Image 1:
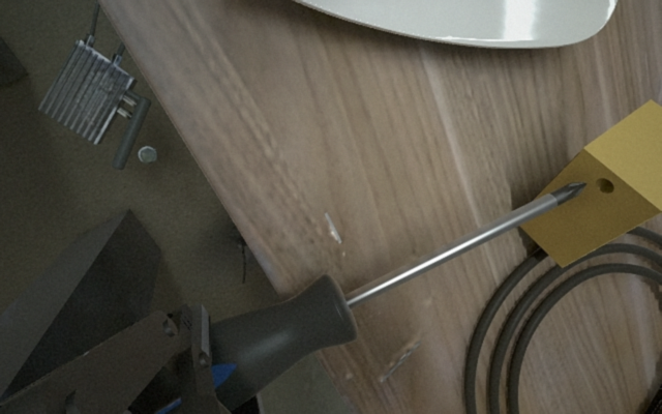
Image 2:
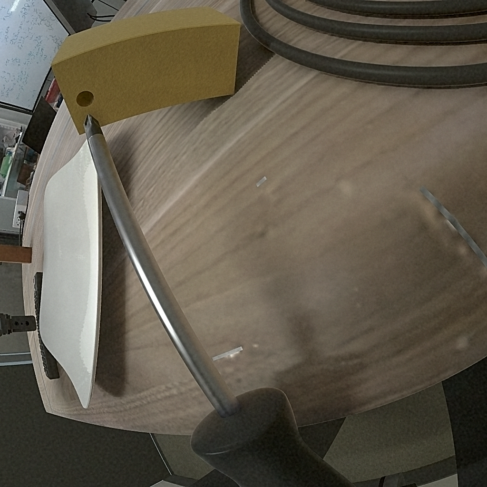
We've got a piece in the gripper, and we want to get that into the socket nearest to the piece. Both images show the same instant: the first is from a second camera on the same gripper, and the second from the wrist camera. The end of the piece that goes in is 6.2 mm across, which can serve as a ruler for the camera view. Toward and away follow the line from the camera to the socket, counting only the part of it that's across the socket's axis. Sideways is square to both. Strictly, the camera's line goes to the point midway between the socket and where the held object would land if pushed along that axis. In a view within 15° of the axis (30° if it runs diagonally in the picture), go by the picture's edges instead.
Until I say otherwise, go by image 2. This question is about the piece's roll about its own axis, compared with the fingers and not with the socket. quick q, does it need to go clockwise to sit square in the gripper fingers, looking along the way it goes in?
no
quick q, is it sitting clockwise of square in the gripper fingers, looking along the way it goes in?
yes
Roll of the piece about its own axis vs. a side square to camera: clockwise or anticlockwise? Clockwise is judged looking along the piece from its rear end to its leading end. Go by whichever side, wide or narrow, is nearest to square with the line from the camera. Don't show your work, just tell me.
anticlockwise
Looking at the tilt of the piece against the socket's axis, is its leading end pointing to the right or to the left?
left
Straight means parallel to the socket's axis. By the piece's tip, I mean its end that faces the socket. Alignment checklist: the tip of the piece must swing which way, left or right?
right
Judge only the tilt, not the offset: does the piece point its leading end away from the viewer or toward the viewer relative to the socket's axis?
toward
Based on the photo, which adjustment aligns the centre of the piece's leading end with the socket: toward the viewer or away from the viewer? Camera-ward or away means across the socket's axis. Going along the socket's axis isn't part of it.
toward
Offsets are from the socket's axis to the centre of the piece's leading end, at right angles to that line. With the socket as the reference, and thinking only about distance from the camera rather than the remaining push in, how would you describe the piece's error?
Further from the camera than the target
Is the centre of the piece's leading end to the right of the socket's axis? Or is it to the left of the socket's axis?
right
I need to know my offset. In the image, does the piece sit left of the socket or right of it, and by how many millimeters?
Right of it, 2.0 mm
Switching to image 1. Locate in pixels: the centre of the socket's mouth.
[604, 185]
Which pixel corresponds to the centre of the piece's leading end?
[585, 183]
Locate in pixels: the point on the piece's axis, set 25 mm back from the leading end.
[529, 211]
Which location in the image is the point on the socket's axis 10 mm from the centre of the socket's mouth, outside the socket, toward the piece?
[587, 198]
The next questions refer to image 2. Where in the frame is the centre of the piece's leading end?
[88, 115]
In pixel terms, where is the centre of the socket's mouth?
[85, 98]
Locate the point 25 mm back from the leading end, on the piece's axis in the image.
[102, 160]
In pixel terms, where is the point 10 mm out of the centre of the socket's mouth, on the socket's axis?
[83, 111]
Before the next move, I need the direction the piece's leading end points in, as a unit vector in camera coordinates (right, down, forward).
[-0.51, -0.84, 0.17]
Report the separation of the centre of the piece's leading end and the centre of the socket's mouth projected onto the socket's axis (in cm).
0.51 cm
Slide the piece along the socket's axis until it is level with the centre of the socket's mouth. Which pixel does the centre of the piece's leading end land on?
[89, 108]
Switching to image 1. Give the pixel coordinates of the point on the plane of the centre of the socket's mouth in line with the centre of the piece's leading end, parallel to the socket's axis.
[594, 177]
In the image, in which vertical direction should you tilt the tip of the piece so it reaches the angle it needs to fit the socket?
Up
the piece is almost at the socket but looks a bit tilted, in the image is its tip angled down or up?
its tip is angled down.
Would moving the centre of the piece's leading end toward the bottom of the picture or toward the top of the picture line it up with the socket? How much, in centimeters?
down, 0.49 cm
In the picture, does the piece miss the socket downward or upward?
It misses upward in the picture.
